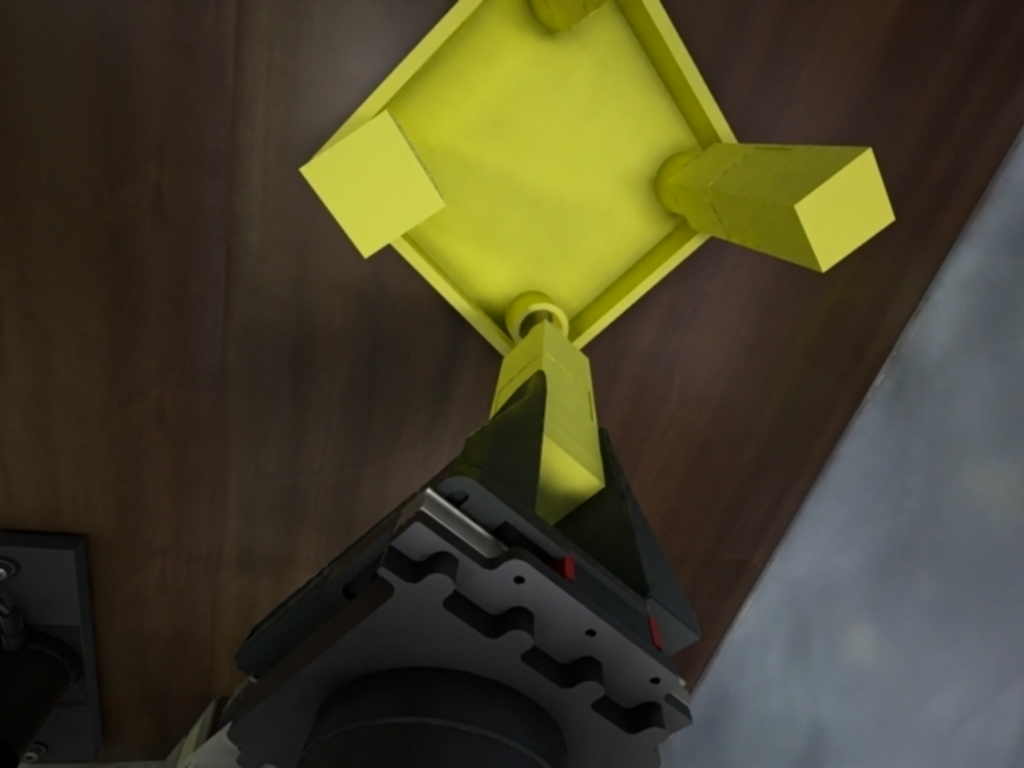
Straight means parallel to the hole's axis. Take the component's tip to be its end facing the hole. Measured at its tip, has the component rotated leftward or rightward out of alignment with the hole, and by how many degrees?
Rightward, 15°
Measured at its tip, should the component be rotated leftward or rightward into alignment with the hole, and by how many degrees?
Leftward, 15°
